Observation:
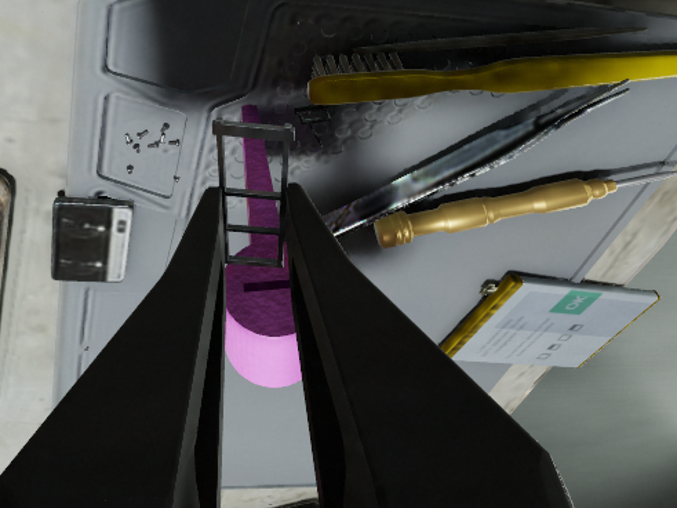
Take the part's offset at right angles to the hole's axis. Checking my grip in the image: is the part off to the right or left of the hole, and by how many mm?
Left, 5 mm
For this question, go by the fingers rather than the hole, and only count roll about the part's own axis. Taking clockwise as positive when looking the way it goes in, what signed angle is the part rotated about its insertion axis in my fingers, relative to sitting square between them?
11°
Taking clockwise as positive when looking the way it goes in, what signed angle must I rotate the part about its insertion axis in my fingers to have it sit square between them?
-11°
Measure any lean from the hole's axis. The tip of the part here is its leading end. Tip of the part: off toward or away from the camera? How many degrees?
Toward, 5°
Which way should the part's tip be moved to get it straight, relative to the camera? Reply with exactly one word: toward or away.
away
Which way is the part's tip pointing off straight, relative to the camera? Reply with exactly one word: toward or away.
toward
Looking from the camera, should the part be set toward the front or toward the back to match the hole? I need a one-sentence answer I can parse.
It should be set toward the back.
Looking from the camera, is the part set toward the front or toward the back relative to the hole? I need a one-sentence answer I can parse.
It is set toward the front.
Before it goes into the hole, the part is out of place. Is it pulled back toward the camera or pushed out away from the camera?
Pulled back
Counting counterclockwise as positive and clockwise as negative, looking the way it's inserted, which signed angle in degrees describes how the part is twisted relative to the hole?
-14°
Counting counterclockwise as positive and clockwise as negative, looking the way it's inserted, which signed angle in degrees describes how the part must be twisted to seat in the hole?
14°
